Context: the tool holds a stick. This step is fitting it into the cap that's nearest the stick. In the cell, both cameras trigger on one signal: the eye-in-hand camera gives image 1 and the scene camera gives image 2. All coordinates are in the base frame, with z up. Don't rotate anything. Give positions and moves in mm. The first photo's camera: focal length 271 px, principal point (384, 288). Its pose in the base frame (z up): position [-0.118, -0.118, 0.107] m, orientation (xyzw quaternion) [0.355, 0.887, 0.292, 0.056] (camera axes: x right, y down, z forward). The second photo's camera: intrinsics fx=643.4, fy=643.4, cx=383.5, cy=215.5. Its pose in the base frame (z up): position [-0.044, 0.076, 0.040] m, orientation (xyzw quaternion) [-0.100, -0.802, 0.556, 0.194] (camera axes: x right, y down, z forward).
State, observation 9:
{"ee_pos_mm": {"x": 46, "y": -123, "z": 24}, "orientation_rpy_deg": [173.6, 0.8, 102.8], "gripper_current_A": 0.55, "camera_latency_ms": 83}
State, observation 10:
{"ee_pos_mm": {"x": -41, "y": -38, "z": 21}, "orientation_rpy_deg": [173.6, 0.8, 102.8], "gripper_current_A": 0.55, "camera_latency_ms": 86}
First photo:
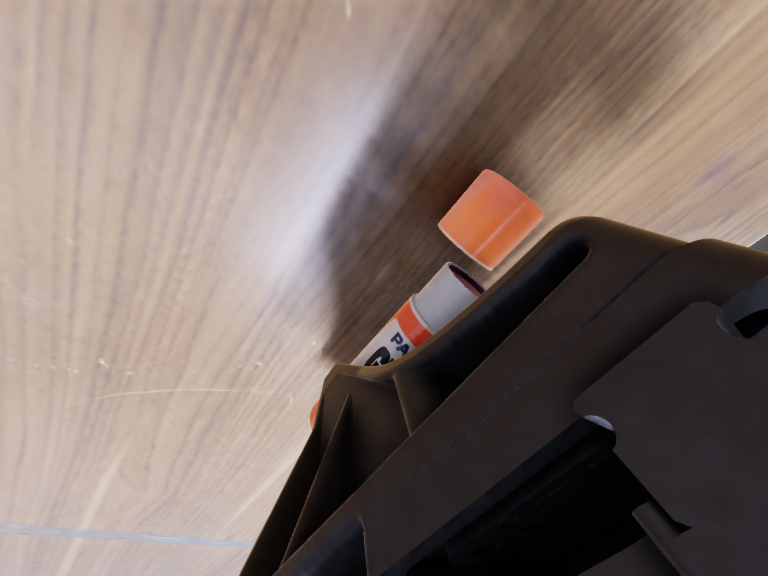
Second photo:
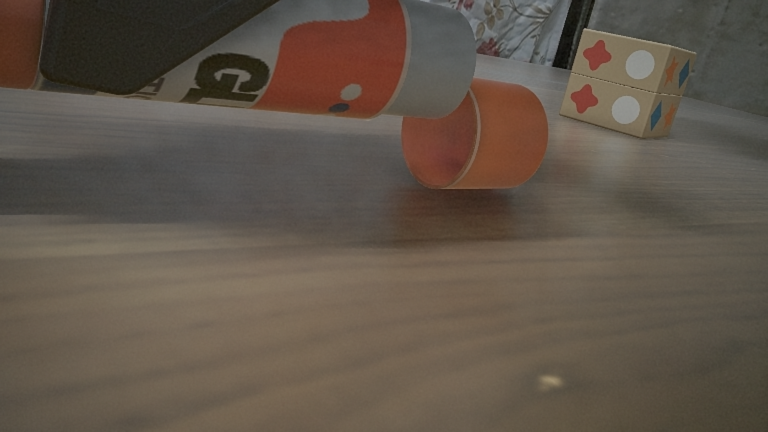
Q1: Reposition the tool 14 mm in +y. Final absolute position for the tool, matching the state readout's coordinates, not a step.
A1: {"x": -41, "y": -24, "z": 21}
